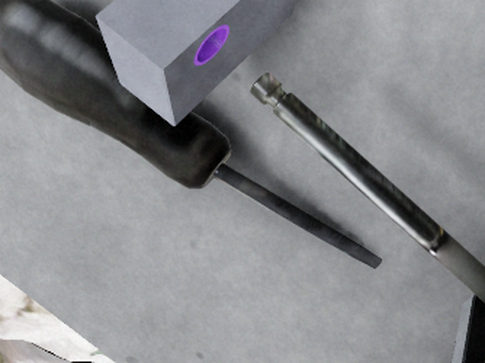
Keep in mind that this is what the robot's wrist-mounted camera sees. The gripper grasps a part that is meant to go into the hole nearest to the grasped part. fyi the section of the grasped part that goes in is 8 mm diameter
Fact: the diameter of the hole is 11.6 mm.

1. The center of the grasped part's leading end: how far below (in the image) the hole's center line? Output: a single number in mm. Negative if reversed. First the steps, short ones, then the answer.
Leading end at (259, 82), hole at (211, 45)
Gap along the axis ≈ 16.5 mm
Pushed straight in, it lands at (212, 44)
Its miss has a component of 1.3 px toward the top of the picture
Scale that way ≈ 3.6 px/mm
Offset = 1.3 / 3.6 = 0.4 mm
Final answer: -0.4
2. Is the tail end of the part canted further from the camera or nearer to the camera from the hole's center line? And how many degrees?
nearer, 1°
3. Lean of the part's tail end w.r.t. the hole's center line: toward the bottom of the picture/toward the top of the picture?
down
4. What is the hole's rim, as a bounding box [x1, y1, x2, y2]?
[197, 28, 226, 62]
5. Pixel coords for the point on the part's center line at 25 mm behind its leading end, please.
(326, 142)
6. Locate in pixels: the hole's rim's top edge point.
(225, 29)
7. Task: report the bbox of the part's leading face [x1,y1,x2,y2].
[249, 71, 269, 93]
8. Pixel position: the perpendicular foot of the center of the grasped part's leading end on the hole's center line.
(258, 83)
